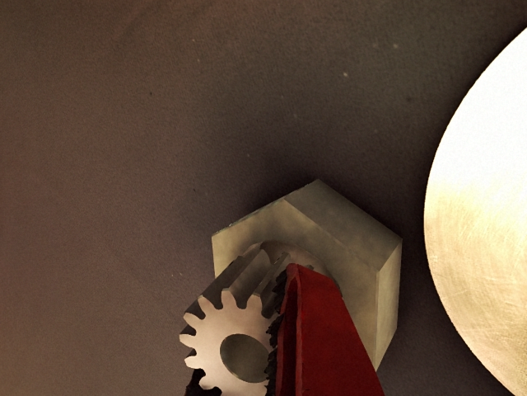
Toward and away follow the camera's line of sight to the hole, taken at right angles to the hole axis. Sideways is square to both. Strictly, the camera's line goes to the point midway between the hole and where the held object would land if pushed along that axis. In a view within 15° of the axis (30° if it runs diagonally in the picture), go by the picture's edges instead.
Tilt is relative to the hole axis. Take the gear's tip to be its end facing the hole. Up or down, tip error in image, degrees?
Up 9°

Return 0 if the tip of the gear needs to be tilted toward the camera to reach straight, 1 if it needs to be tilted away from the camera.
0

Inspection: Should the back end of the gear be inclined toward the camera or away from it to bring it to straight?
The back end should be inclined 7° away from the camera.

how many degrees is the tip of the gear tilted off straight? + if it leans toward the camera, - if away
-7°
